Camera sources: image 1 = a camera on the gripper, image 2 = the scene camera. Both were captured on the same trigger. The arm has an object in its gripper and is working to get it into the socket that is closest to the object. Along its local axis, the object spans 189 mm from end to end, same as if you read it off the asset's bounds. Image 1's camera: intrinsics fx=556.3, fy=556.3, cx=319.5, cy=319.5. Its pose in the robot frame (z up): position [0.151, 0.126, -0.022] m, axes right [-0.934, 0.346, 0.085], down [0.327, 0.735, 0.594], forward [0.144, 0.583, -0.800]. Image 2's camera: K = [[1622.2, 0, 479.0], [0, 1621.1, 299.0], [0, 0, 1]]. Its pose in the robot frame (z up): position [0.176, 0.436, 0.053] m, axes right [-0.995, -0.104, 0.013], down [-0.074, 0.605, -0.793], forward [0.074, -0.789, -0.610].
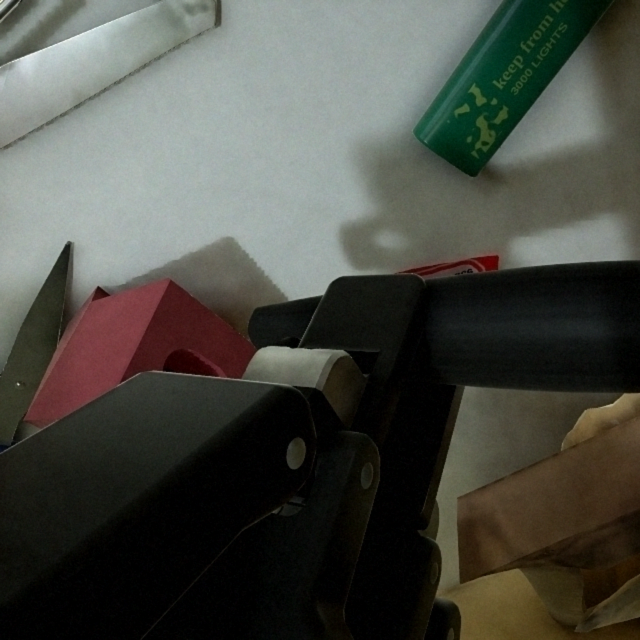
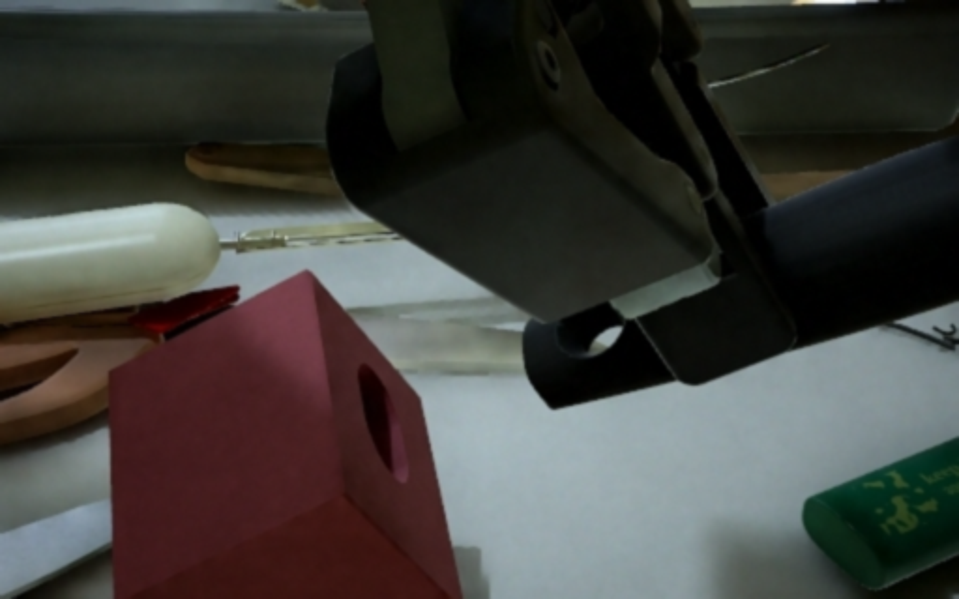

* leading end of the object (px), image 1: (264, 336)
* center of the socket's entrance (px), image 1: (198, 383)
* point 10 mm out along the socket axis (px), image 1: (221, 380)
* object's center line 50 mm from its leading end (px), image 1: (451, 332)
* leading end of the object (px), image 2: (533, 365)
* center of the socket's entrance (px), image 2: (383, 421)
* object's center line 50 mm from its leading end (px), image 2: (794, 273)
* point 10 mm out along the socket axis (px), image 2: (431, 397)
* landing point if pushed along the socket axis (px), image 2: (403, 428)
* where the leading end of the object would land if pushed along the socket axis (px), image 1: (198, 347)
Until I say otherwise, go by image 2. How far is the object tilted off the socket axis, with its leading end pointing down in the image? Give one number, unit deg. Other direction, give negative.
-6
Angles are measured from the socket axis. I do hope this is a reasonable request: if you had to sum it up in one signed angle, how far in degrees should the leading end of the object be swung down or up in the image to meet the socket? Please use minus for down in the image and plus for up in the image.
-6°
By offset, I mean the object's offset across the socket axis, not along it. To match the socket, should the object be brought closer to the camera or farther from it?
Closer
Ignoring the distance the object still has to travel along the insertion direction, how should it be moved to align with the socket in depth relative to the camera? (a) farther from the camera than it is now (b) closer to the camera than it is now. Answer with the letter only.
b
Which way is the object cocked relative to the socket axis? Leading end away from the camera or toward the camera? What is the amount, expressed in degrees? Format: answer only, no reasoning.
away, 7 degrees
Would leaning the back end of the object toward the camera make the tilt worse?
Yes
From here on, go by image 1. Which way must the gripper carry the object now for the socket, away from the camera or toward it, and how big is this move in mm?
Toward the camera, 1.5 mm.
